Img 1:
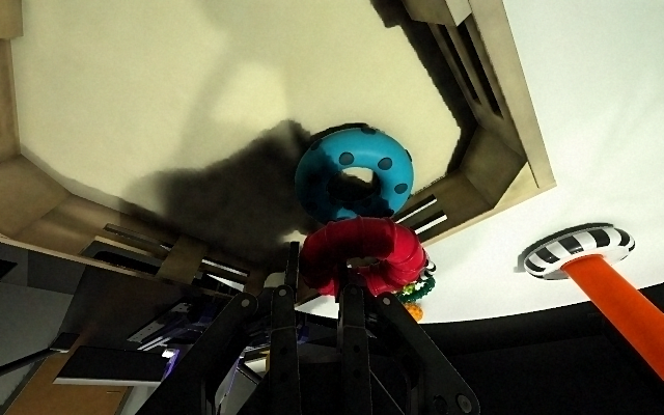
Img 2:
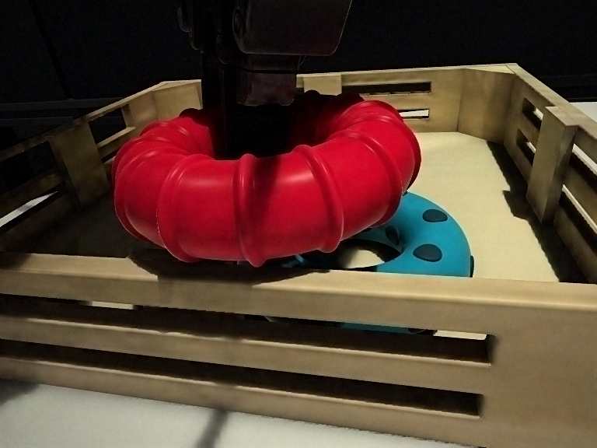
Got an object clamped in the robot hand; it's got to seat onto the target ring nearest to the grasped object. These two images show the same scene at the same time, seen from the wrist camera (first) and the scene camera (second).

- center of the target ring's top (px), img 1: (355, 198)
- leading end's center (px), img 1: (357, 247)
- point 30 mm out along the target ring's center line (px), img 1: (360, 228)
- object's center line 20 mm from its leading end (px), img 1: (360, 269)
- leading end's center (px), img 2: (272, 200)
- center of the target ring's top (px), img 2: (348, 220)
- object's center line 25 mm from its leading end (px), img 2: (261, 129)
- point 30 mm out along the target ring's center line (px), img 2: (346, 151)
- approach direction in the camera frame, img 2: [0.09, 0.86, 0.50]
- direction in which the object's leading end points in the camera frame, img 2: [0.10, 0.86, 0.49]
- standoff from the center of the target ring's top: 0.0223 m
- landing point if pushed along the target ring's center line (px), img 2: (279, 253)
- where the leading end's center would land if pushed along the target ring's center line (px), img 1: (354, 226)
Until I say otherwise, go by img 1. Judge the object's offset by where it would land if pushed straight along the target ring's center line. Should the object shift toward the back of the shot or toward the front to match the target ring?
Toward the front
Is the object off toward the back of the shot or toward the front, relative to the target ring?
Toward the back
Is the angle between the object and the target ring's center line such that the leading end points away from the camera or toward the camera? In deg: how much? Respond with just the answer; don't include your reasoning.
toward, 1°
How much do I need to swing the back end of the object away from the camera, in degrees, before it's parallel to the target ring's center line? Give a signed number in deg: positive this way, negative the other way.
-1
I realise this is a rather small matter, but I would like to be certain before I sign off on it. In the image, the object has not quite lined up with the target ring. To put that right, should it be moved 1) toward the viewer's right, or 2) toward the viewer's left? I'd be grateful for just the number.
1
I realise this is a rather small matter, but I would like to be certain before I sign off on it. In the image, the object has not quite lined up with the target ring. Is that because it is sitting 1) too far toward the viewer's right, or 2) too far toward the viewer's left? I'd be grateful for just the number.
2
